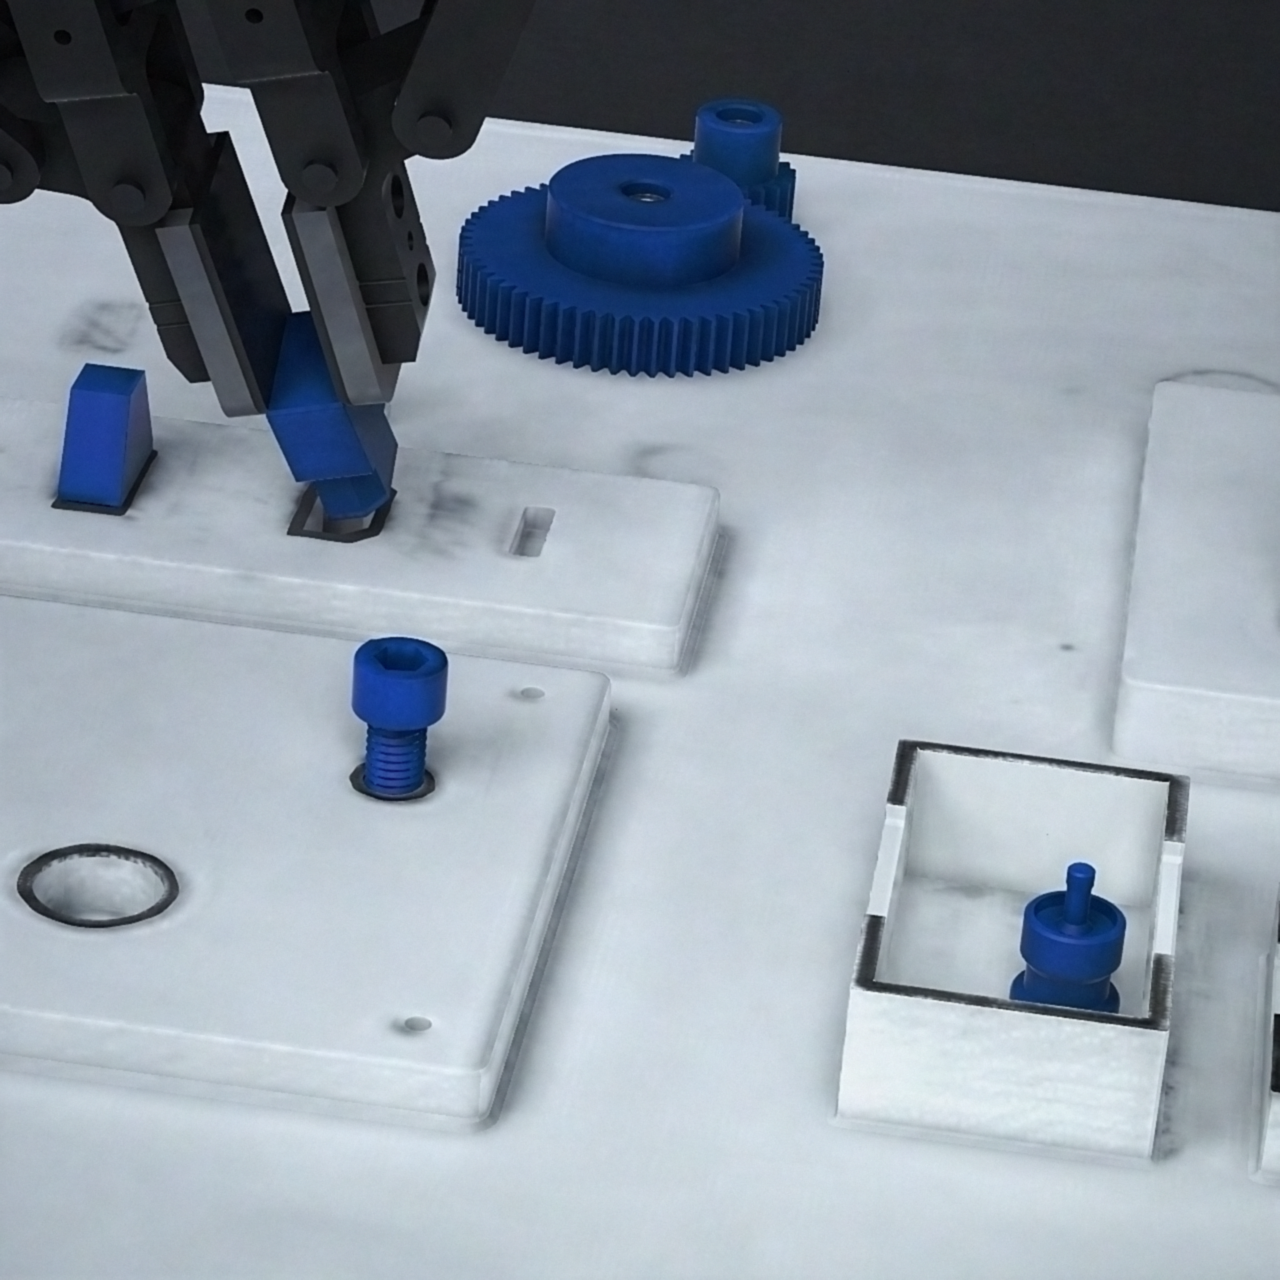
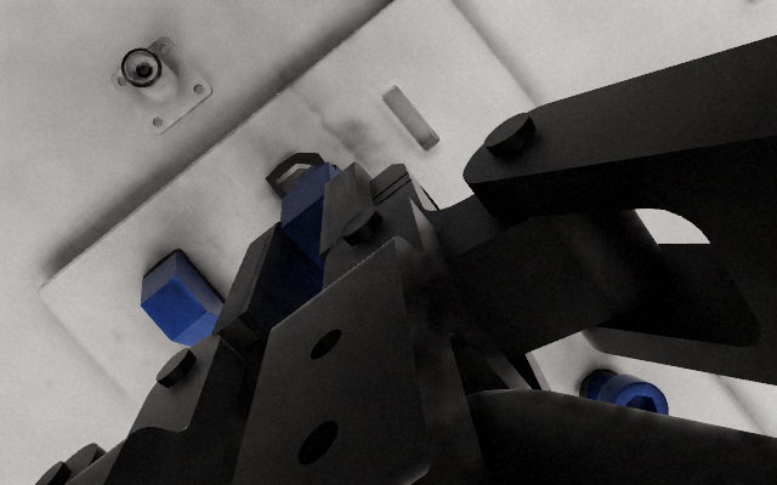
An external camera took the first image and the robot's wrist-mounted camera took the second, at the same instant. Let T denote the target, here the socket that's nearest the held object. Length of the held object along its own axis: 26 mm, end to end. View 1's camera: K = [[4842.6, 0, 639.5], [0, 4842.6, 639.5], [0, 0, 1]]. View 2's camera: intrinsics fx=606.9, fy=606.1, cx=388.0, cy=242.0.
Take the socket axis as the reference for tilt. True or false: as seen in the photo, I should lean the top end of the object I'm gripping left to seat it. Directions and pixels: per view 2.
True

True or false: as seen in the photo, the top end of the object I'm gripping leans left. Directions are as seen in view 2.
False

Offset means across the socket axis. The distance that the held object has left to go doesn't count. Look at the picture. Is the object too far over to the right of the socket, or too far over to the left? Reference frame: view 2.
right

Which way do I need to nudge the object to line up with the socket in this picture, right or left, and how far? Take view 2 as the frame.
Left, 5 mm

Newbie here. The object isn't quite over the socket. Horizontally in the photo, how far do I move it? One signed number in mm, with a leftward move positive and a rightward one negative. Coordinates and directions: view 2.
+5 mm

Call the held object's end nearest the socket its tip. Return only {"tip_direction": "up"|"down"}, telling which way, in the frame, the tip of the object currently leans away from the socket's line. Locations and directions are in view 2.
{"tip_direction": "up"}
